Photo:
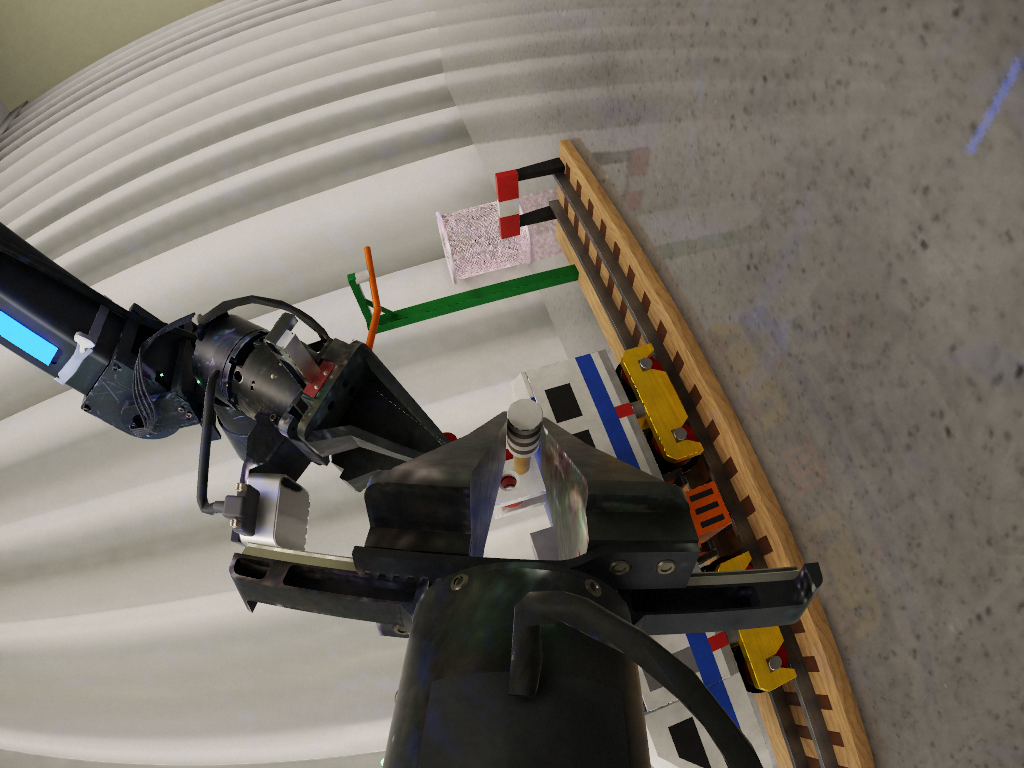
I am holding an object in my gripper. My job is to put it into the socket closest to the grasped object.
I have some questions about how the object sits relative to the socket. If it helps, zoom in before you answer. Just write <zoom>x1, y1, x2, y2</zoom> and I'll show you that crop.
<zoom>470, 430, 570, 530</zoom>
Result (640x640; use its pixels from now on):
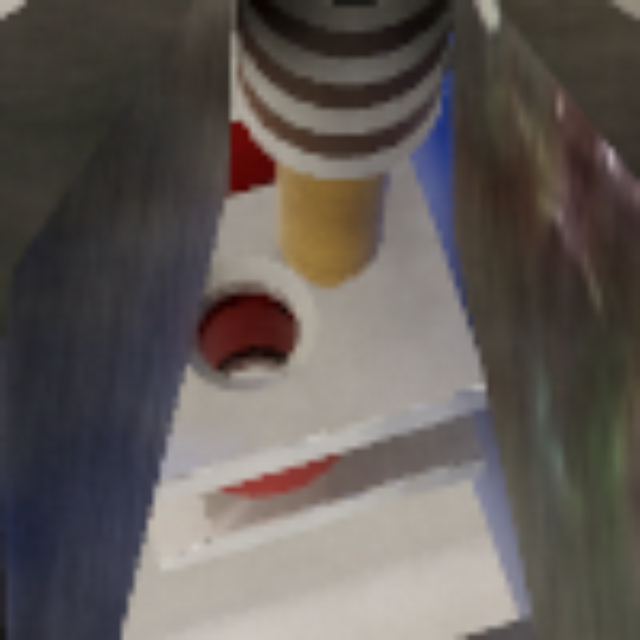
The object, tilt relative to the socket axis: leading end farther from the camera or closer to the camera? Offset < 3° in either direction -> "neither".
neither
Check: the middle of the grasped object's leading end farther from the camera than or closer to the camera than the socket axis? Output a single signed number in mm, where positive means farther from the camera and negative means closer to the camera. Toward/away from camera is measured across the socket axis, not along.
1
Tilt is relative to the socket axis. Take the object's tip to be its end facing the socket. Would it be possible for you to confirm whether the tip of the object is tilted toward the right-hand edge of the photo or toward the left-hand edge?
It is tilted toward the left-hand edge.
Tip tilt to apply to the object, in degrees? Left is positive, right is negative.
-2°
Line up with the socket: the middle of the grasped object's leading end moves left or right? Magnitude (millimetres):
Left, 7 mm
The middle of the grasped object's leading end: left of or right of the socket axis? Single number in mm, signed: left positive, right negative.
-7
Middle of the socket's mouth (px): x=244, y=324
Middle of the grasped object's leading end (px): x=326, y=270
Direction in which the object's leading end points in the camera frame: [-0.01, 0.51, 0.86]
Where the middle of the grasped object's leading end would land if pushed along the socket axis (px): x=326, y=311
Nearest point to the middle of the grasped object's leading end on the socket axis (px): x=241, y=283
